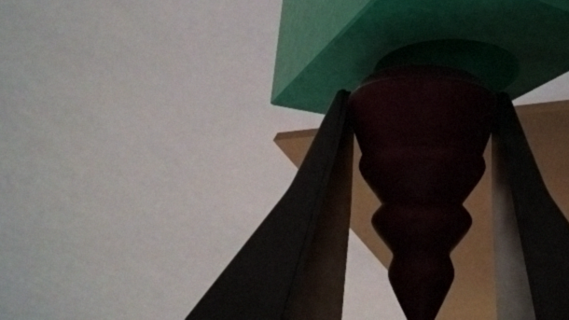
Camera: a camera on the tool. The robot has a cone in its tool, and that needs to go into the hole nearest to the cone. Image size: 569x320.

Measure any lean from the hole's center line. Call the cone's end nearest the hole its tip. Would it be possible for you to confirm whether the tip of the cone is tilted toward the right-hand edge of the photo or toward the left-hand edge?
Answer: It is tilted toward the right-hand edge.
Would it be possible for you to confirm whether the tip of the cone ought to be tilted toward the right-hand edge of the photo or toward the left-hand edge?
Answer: It ought to be tilted toward the left-hand edge.
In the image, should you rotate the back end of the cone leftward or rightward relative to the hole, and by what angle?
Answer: Rightward, 2°
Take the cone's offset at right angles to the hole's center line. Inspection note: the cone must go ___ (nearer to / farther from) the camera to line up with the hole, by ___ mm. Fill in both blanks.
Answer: Farther from, 4.0 mm
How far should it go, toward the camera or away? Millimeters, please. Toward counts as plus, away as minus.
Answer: -4.0 mm
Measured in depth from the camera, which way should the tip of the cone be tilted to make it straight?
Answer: Away from the camera
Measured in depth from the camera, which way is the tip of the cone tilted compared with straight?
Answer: Toward the camera
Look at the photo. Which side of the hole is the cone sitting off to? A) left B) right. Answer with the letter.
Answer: A
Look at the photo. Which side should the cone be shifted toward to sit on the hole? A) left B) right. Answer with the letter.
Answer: B
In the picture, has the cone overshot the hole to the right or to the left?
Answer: It has overshot to the left.
